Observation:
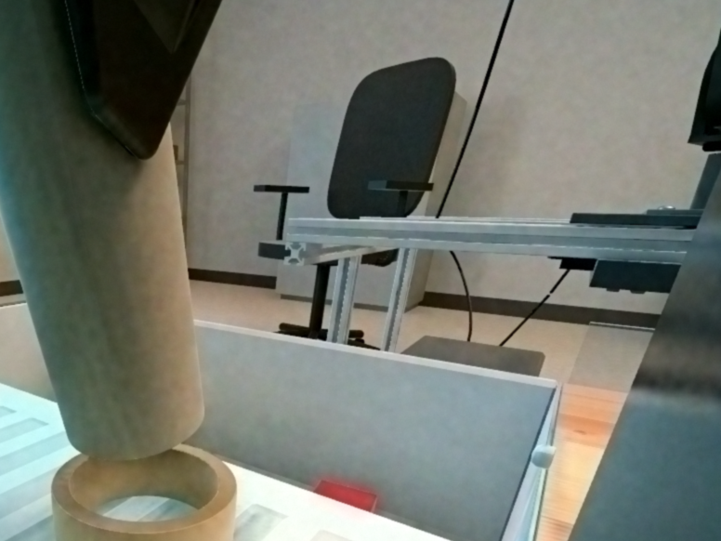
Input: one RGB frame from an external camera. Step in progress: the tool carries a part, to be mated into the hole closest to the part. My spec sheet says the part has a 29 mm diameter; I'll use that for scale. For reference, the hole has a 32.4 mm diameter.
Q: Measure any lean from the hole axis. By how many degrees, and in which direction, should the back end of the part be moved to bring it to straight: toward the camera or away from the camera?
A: 8.0°, away from the camera

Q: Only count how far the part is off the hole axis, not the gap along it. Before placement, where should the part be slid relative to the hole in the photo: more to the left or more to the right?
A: It should be slid more to the right.

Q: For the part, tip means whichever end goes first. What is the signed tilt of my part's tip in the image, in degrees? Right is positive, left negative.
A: 9.6°

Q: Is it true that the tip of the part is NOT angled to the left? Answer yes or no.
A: yes

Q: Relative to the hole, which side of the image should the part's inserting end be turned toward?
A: Left
